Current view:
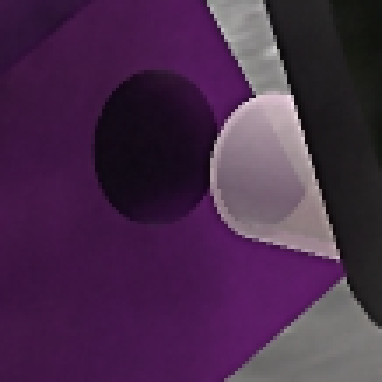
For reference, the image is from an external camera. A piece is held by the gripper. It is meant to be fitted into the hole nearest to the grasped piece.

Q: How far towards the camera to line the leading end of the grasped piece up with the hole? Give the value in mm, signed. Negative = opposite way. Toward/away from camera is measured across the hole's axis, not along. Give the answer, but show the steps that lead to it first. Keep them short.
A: Leading end at (265, 165), hole at (156, 147)
Gap along the axis ≈ 8.5 mm
Pushed straight in, it lands at (192, 161)
Its miss has a component of 36.7 px away from the camera
Scale that way ≈ 11.41 px/mm
Offset = 36.7 / 11.41 = 3.2 mm
Final answer: 3.2
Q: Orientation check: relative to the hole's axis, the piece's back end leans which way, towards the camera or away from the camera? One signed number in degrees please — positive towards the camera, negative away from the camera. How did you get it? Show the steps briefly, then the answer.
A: Leading end at (265, 165)
10 mm back along its center line: (360, 187)
If it were straight, that would be at (354, 171)
The difference has a component of 7.6 px away from the camera
At about 11.46 px/mm, that's 7.6 / 11.46 = 0.7 mm
Its back end leans asin(0.7 / 10) = 4° that way, so its leading end points towards the camera
Final answer: -4
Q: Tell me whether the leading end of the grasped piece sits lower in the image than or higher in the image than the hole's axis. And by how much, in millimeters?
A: lower, 0.8 mm
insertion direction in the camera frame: [-0.64, -0.01, 0.77]
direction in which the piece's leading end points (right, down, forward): [-0.67, -0.12, 0.73]
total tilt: 7°
